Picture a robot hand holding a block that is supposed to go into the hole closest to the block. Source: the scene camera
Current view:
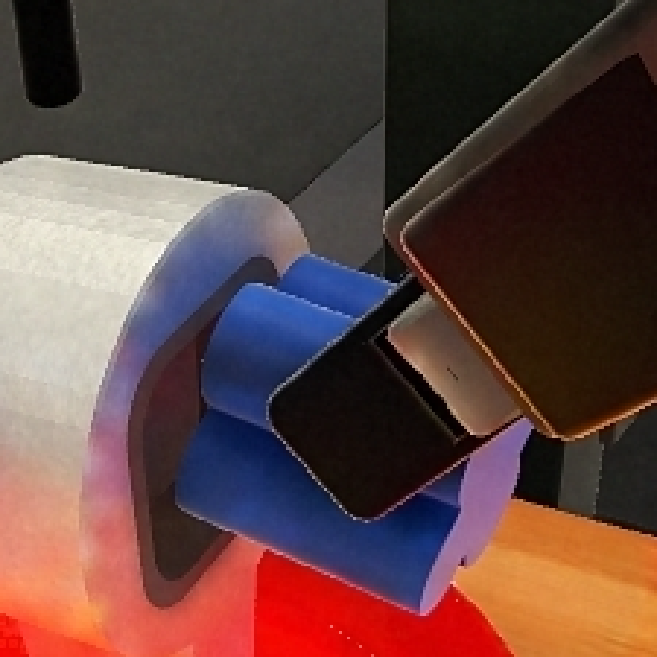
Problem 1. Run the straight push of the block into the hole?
No. Tilt the block's back end 8° up in the image and 5° toward the camera, pivoting on its leading end. Roll it 15° counterclockwise, as seen from its back end. Move the block 0.88 cm down in the image and 0.37 cm away from the camera. Then guide it straight in.
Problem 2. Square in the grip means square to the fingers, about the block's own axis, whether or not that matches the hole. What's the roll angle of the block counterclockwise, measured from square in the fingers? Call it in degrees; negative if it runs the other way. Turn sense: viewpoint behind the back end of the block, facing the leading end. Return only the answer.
-8
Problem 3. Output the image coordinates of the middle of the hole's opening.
[213, 435]
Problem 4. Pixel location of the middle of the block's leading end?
[246, 382]
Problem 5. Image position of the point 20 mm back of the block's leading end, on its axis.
[368, 431]
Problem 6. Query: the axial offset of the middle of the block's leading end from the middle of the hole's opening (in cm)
0.47
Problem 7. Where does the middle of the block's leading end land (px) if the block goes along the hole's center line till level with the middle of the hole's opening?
[218, 376]
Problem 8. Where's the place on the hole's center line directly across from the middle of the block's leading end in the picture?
[241, 442]
